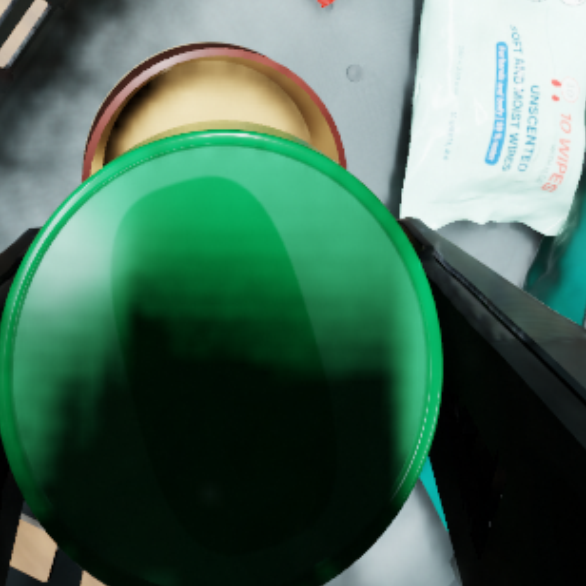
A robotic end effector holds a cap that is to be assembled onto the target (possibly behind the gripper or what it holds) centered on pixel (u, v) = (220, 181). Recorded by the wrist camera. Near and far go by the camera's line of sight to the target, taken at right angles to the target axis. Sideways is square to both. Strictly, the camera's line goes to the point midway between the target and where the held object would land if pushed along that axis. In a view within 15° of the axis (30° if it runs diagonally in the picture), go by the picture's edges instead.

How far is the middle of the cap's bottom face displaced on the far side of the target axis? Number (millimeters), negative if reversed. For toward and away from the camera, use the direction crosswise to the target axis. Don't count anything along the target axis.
18.0
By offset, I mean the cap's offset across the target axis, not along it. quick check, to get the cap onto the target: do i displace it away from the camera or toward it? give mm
toward the camera, 18.0 mm
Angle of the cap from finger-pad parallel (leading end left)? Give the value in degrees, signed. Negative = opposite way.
0
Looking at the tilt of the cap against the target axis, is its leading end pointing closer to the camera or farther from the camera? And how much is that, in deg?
3° farther
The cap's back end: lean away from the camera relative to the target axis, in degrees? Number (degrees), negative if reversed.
-3
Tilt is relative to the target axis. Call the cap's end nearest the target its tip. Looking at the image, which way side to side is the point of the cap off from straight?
Right
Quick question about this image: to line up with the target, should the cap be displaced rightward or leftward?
It should be displaced rightward.
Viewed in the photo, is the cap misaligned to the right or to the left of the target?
Left
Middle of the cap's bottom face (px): (222, 298)
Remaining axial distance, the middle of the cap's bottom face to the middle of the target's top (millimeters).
Hard to tell from nearly end-on: about 8 to 19 mm. A look from the side would settle it.
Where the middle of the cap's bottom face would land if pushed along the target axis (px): (216, 274)
